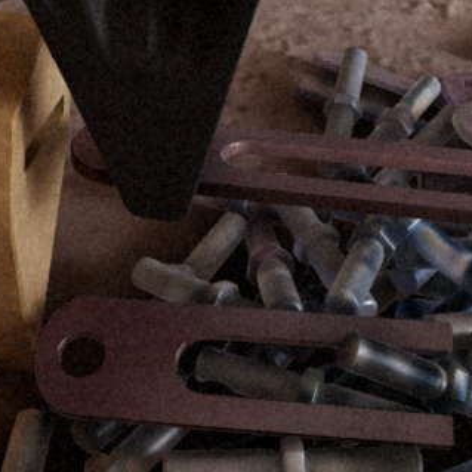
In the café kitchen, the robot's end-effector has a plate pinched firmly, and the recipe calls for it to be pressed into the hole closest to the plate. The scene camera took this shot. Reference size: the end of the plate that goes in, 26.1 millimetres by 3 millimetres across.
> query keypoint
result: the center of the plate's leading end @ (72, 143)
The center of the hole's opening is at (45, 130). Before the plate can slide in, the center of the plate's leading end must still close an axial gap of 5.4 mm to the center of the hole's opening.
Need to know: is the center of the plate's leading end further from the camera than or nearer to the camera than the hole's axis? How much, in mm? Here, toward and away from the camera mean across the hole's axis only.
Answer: 1.4 mm further
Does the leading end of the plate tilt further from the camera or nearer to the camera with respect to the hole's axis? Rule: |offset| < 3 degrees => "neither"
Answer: neither
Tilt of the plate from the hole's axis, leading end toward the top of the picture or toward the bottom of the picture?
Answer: down
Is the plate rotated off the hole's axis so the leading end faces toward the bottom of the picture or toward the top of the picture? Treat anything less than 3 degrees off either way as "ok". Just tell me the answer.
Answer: down
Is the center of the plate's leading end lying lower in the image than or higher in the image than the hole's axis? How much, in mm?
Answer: 1.5 mm lower
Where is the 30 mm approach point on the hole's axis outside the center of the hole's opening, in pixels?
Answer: (196, 157)
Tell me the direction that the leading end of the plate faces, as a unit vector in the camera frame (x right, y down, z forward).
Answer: [-0.99, -0.10, 0.00]
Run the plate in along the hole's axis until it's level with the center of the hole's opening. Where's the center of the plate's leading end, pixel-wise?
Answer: (45, 138)
